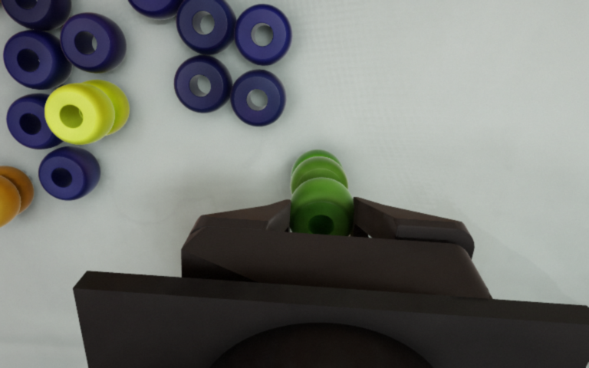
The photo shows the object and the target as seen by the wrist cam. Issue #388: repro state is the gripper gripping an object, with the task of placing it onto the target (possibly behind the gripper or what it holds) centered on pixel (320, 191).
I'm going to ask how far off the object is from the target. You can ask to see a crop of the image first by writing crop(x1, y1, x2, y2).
crop(240, 140, 350, 250)
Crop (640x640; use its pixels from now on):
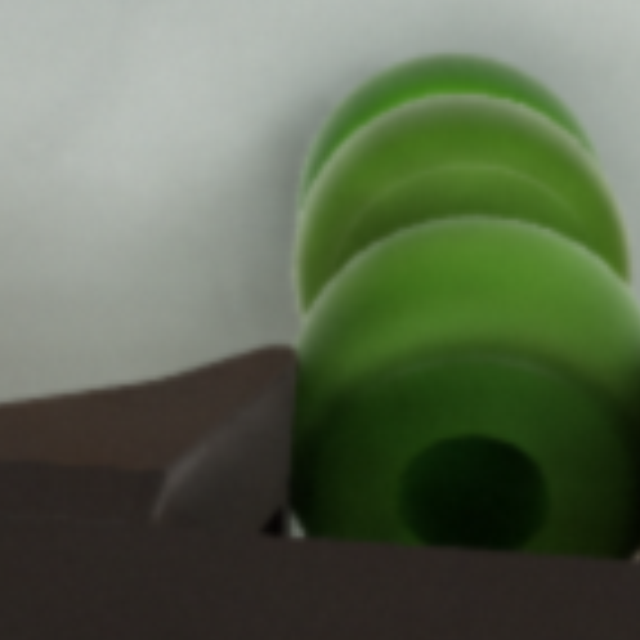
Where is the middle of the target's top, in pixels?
[466, 298]
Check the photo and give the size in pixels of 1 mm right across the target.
12.3
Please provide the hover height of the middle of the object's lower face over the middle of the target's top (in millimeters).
14.4 mm
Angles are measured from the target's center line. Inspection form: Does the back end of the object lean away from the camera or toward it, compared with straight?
The back end leans 14.2° away from the camera.
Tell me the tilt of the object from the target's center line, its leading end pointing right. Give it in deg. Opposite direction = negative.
5.9
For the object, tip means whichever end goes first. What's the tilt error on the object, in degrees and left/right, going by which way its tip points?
5.9° right
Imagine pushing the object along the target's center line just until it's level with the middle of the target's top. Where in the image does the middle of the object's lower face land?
[469, 296]
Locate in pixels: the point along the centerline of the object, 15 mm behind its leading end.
[474, 469]
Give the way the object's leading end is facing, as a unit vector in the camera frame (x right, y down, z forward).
[0.07, -0.52, 0.85]
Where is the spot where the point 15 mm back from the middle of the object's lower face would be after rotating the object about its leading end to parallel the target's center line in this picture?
[488, 421]
